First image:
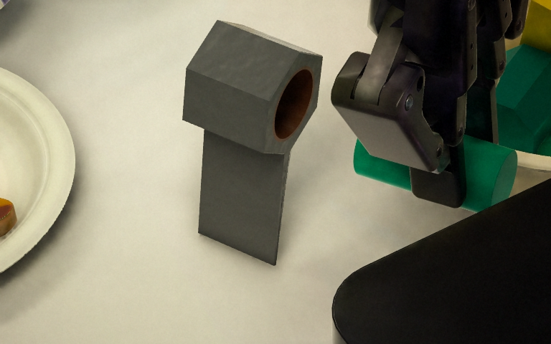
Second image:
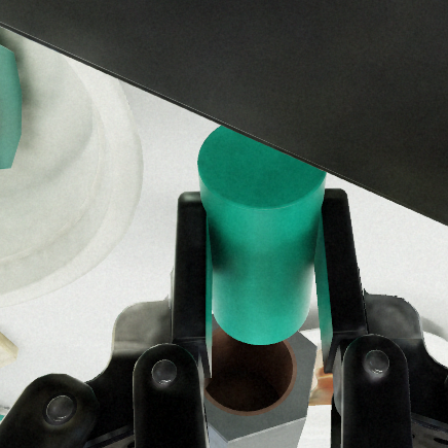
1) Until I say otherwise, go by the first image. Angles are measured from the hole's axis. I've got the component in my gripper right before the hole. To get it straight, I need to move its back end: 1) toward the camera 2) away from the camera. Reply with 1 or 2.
1
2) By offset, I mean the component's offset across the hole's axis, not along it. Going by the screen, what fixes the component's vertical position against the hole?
Bring it higher
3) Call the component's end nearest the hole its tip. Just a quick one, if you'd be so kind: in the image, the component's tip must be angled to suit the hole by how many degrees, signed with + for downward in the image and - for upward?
-4°
